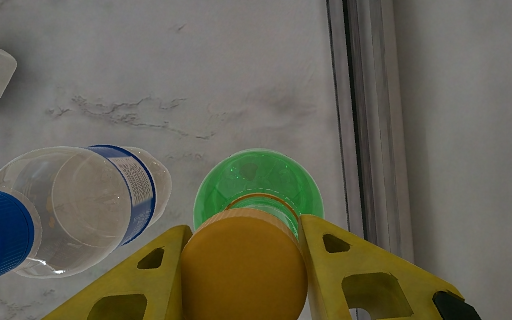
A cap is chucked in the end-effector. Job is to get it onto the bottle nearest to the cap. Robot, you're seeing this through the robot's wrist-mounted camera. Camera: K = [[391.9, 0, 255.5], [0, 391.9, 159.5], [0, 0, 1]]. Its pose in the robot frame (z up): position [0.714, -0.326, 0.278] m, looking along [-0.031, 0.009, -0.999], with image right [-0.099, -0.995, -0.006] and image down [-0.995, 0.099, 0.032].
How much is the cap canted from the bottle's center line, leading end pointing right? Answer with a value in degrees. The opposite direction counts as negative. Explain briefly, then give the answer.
Leading end at [243, 268]
10 mm back along its center line: [241, 281]
If it were straight, that would be at [242, 281]
The difference has a component of 0.6 px left
At about 4.49 px/mm, that's 0.6 / 4.49 = 0.1 mm
Its tail end leans asin(0.1 / 10) = 1° that way, so its leading end points right
So: +1

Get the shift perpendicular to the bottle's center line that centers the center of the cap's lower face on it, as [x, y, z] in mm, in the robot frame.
[-0.8, -3.7, 0.0]

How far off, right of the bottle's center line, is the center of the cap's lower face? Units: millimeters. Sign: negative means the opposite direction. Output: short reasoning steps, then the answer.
Leading end at [243, 268], bottle at [258, 247]
Gap along the axis ≈ 22.0 mm
Pushed straight on, it lands at [246, 245]
Its miss has a component of 12.4 px left
Scale that way ≈ 3.28 px/mm
Offset = 12.4 / 3.28 = 3.8 mm
So: -3.8

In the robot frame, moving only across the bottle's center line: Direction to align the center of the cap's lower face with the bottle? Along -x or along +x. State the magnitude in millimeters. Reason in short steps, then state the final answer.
Move right ≈ 3.8 mm, along [-0.10, -1.00, 0.00]
Move down in the image ≈ 0.4 mm, along [-1.00, 0.10, 0.00]
x: 3.8 × -0.1 + 0.4 × -1.0 = -0.8 mm
So: -x, 0.8 mm

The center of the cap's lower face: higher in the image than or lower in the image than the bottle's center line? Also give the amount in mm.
higher, 0.4 mm
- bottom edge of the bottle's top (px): [258, 288]
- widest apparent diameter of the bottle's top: 82 px
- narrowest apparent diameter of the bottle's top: 80 px
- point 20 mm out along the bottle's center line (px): [258, 267]
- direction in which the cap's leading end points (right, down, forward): [0.02, -0.01, 1.00]
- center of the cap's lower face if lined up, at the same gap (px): [258, 269]
